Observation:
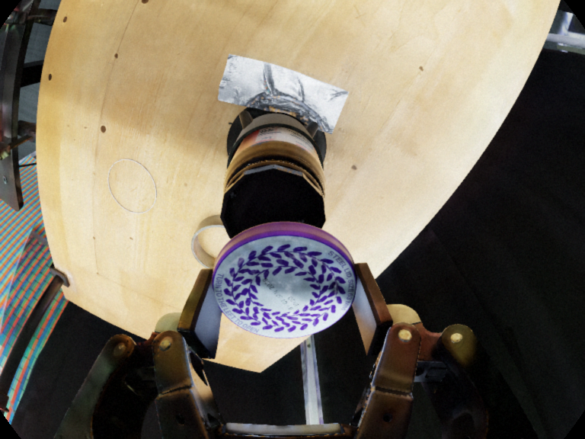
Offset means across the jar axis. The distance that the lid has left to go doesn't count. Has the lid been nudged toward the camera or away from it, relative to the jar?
Away from it

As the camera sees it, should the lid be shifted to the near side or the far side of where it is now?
the near side

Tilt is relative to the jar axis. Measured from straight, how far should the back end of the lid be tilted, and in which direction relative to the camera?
7°, away from the camera

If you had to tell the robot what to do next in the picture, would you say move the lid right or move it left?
I'd say move it left.

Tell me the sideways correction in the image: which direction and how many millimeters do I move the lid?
Left, 6.8 mm
